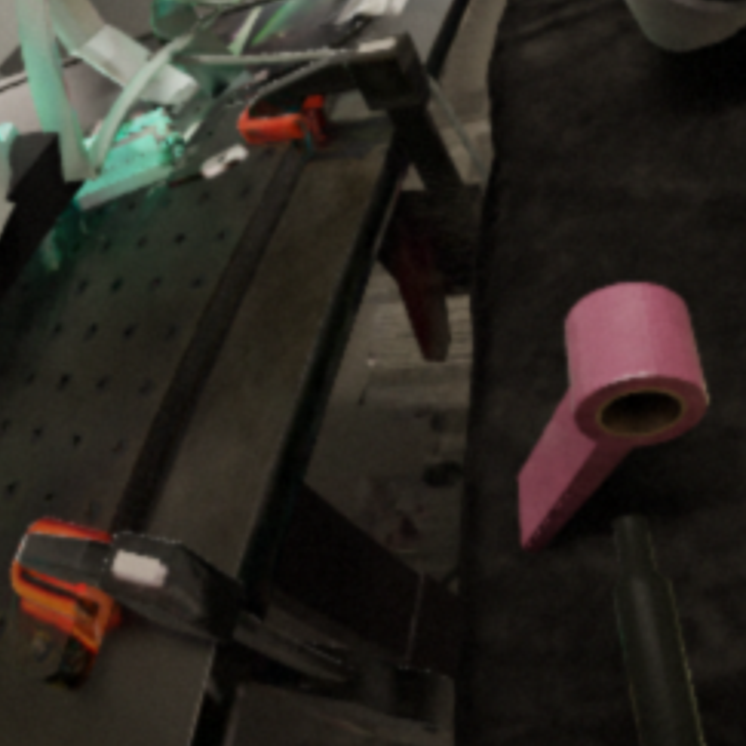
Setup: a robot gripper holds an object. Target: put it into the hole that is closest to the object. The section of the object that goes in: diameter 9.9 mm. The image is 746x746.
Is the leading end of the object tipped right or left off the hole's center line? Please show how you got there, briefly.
Leading end at (629, 518)
30 mm back along its center line: (659, 679)
If it were straight, that would be at (652, 676)
The difference has a component of 5.8 px right
At about 6.22 px/mm, that's 5.8 / 6.22 = 0.9 mm
Its tail end leans asin(0.9 / 30) = 2° that way, so its leading end points left
Answer: Left

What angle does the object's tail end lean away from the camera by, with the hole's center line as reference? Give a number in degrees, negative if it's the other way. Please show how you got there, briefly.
If it were straight, the object would be seen about 66° from end-on
It's seen about 78° from end-on
Its tail end leans 78 - 66 = 12° away from the camera, so its leading end points toward the camera
Answer: 12

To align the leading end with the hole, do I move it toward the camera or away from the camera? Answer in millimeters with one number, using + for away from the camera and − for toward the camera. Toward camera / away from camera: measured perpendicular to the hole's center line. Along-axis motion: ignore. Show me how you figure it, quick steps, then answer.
Leading end at (629, 518), hole at (641, 413)
Gap along the axis ≈ 17.8 mm
Pushed straight in, it lands at (617, 436)
Its miss has a component of 19.6 px away from the camera
Scale that way ≈ 2.69 px/mm
Offset = 19.6 / 2.69 = 7.3 mm
Answer: -7.3

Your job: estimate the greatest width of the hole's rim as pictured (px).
82

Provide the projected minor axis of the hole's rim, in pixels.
42

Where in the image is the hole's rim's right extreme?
(681, 407)
